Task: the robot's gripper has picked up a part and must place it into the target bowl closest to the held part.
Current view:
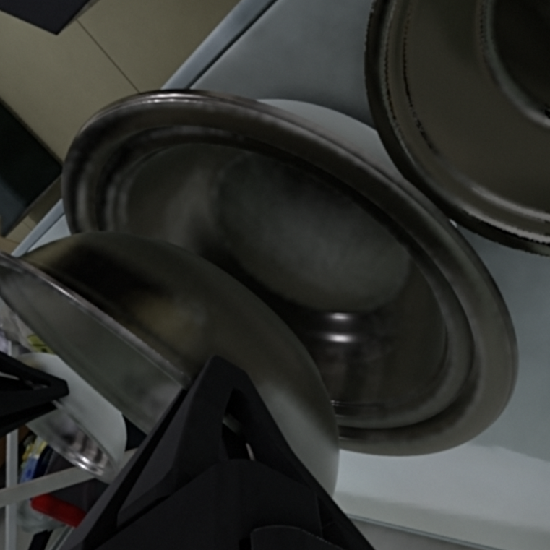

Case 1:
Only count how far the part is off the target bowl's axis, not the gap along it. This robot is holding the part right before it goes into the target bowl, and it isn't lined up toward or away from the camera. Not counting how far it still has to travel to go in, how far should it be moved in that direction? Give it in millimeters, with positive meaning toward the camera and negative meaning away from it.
-3.9 mm

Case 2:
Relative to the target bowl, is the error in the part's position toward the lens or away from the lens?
Toward the lens

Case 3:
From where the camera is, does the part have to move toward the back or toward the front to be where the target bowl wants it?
back

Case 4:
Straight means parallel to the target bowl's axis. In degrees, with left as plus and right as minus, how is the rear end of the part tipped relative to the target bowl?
+4°

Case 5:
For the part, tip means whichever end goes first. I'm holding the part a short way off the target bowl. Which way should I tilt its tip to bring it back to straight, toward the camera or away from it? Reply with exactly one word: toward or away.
away

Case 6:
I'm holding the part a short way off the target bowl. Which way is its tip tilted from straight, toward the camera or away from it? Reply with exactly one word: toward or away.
toward

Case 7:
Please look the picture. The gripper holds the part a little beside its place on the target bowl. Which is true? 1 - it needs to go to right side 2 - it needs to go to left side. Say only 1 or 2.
1
